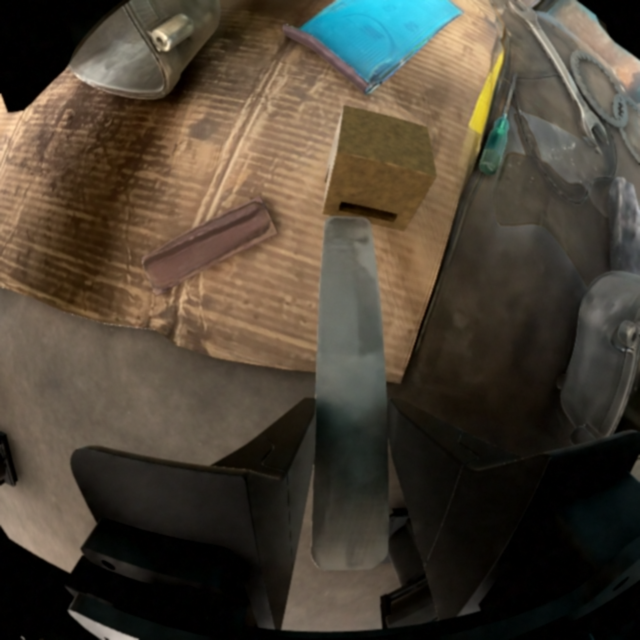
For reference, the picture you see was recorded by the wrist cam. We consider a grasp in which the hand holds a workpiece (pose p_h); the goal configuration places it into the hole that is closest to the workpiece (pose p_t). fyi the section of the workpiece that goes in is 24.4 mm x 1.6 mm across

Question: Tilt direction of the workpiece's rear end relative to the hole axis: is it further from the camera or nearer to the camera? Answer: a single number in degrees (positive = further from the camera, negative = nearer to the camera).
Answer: -6
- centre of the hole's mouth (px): (368, 211)

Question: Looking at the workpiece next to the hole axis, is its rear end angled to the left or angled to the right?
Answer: right

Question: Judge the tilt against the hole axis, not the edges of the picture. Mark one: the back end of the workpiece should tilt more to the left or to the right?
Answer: left
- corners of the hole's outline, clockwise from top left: (340, 201), (398, 214), (394, 222), (337, 210)
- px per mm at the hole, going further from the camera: 1.3
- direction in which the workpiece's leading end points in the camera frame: [0.03, -0.88, 0.47]
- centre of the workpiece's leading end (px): (348, 217)

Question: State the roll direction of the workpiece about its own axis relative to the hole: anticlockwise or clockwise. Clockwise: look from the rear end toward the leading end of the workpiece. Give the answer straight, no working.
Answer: anticlockwise
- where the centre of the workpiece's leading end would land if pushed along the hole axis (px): (348, 211)
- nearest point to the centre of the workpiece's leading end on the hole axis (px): (368, 217)
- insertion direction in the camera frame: [0.12, -0.92, 0.38]
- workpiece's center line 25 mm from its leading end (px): (349, 255)
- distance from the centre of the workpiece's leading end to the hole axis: 9.9 mm
